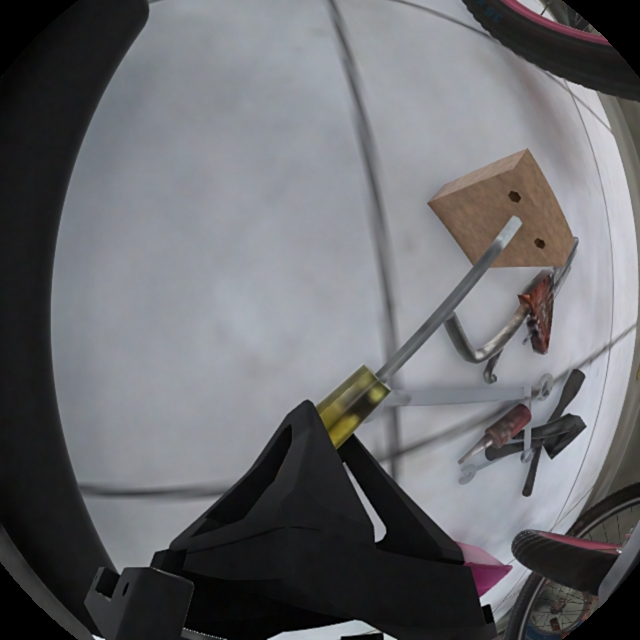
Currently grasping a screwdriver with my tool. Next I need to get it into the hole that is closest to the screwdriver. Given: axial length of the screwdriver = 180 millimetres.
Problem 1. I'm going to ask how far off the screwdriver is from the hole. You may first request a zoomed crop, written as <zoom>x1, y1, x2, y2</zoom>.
<zoom>470, 160, 580, 270</zoom>
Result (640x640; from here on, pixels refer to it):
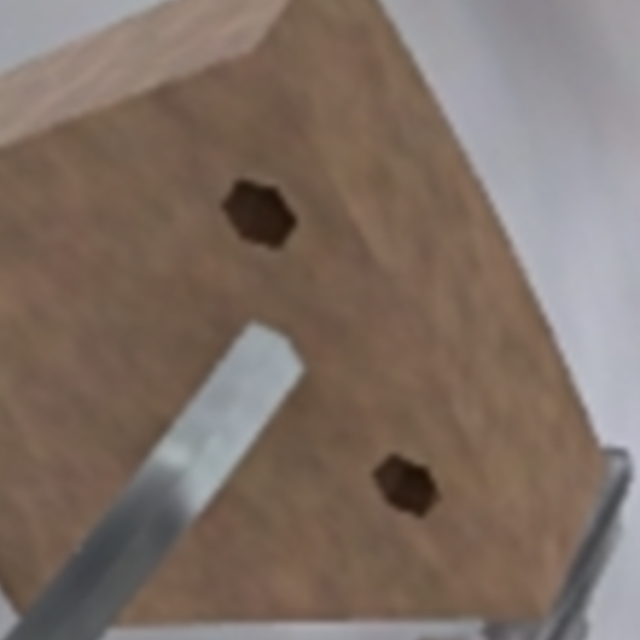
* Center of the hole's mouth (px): (259,214)
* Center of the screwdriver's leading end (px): (271,353)
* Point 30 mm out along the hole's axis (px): (131,407)
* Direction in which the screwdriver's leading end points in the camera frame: [0.69, -0.72, -0.07]
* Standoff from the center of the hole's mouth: 20 mm
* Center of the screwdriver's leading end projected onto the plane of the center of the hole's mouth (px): (346,226)
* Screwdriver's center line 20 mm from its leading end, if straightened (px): (175,506)
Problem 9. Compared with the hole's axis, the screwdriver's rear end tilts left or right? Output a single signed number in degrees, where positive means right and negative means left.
-2.6
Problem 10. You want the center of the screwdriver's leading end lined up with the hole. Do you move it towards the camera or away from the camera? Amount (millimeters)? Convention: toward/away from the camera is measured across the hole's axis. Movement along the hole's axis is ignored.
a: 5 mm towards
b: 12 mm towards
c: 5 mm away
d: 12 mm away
c
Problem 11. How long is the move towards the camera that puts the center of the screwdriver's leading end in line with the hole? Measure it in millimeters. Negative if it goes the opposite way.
-5
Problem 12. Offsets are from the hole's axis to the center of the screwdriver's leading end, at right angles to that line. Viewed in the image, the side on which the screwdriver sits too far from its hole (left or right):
Right
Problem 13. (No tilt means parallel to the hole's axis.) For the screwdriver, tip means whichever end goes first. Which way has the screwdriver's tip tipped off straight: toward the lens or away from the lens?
Toward the lens, by 6.8°.
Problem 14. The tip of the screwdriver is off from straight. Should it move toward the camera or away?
away
